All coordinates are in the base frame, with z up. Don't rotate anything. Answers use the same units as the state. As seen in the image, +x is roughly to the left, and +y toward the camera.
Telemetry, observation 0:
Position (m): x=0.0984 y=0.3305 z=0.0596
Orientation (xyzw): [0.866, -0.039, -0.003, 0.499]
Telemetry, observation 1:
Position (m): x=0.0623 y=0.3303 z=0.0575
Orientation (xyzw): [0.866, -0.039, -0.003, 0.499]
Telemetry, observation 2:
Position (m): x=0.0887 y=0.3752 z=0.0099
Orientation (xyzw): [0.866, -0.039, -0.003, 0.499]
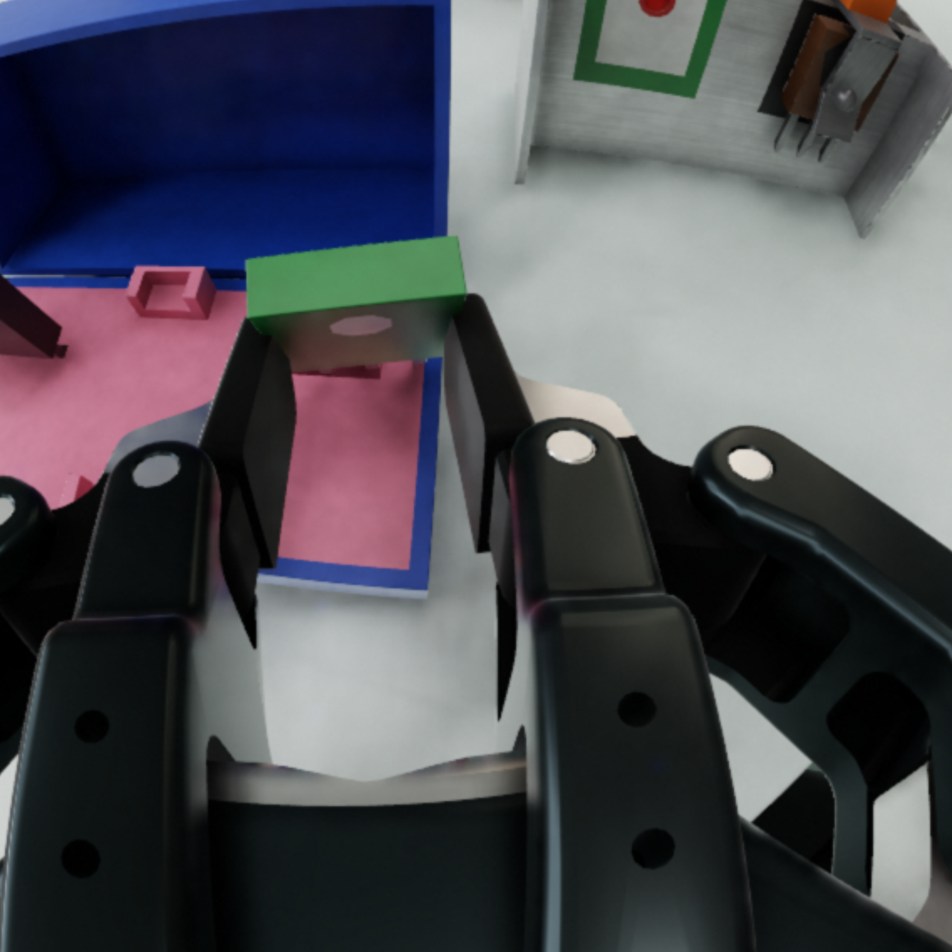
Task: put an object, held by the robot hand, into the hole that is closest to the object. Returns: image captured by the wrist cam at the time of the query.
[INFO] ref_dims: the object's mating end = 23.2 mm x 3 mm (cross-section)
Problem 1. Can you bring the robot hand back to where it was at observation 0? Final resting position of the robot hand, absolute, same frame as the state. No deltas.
x=0.0984 y=0.3305 z=0.0596
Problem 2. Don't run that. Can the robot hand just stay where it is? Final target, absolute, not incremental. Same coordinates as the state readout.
x=0.0887 y=0.3752 z=0.0099
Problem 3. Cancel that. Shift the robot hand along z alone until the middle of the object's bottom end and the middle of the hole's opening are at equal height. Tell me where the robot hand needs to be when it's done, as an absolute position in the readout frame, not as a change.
x=0.0887 y=0.3752 z=0.0087
